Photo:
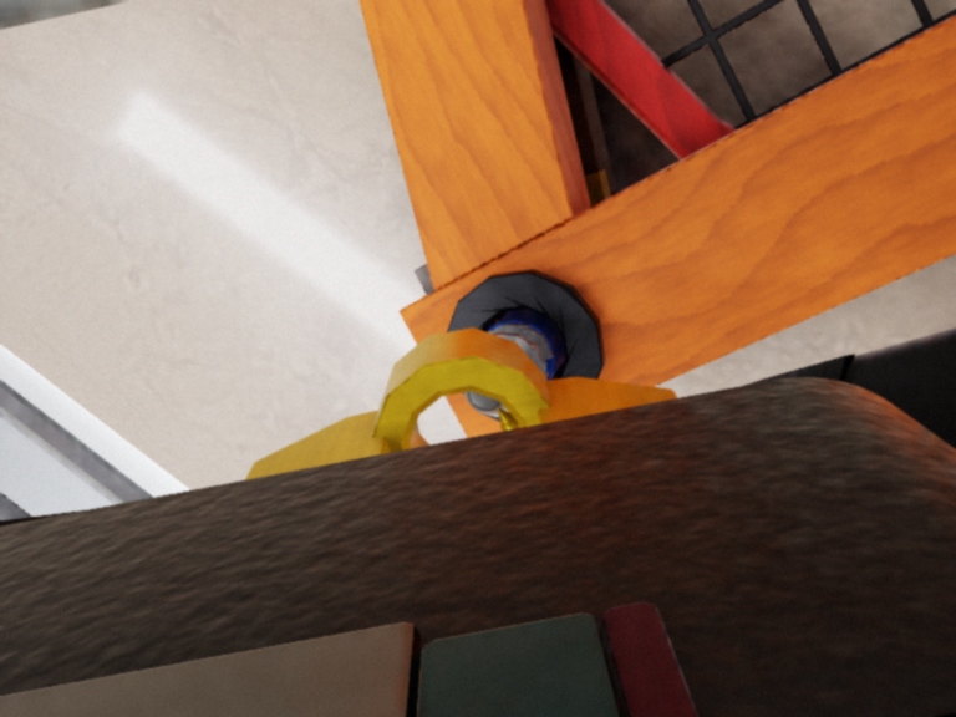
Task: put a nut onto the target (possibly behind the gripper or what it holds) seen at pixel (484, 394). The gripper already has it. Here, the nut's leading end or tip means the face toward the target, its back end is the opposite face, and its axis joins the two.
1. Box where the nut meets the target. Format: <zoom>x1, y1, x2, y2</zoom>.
<zoom>350, 280, 610, 540</zoom>
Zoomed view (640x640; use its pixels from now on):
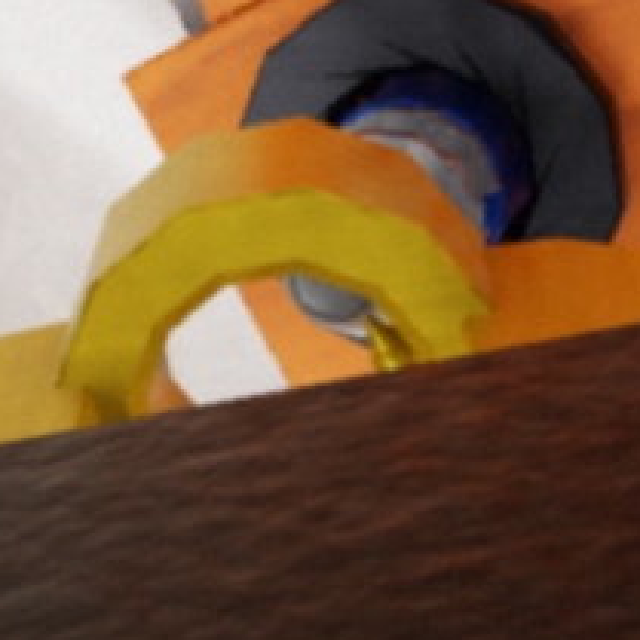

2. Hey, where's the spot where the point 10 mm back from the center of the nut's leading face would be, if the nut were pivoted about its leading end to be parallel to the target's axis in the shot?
(231,379)

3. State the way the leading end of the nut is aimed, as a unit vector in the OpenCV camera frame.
[-0.01, -0.27, 0.96]

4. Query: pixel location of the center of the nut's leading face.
(286,319)

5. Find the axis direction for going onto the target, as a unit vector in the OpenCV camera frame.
[0.26, -0.25, 0.93]

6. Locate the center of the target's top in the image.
(330,281)

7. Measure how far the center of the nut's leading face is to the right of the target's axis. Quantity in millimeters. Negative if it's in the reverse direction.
0

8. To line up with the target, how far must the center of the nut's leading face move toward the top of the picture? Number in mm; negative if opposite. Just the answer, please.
0

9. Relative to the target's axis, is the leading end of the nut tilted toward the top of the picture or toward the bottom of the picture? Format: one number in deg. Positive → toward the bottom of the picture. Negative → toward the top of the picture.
-1

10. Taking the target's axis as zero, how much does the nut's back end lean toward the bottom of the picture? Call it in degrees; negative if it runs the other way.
1

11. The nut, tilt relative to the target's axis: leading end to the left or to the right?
left

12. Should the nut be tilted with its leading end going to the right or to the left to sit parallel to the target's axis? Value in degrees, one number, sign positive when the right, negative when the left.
16

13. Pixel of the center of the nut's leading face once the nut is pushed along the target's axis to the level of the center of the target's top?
(328,274)
